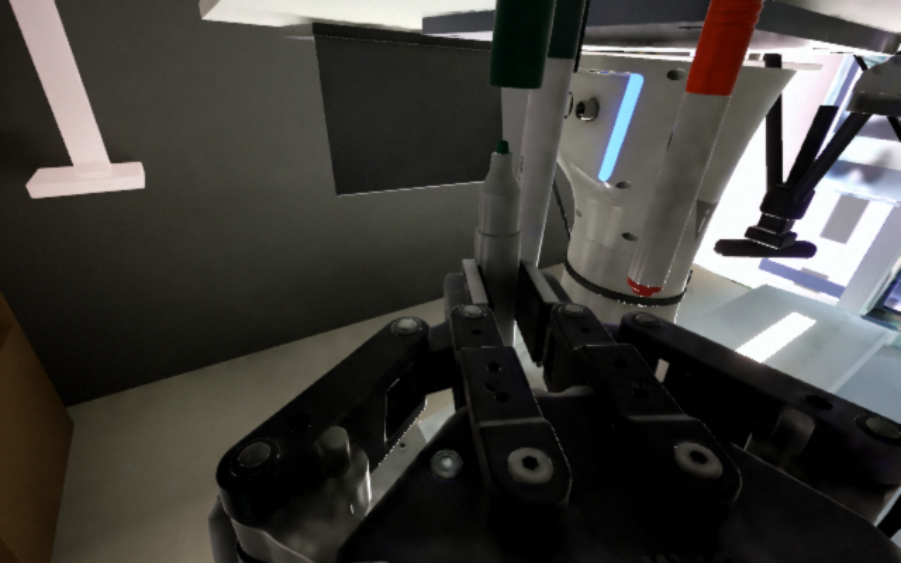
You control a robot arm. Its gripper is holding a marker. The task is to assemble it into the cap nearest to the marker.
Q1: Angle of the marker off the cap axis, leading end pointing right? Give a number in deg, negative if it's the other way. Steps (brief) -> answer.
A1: Leading end at [503, 140]
50 mm back along its center line: [496, 278]
If it were straight, that would be at [488, 277]
The difference has a component of 8.1 px right
At about 2.65 px/mm, that's 8.1 / 2.65 = 3.1 mm
Its back end leans asin(3.1 / 50) = 4° that way, so its leading end points left
=> -4
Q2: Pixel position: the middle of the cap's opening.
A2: [514, 86]
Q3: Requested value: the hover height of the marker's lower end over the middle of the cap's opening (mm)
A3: 16.0 mm
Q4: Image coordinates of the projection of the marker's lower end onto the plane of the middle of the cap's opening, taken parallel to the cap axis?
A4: [509, 85]
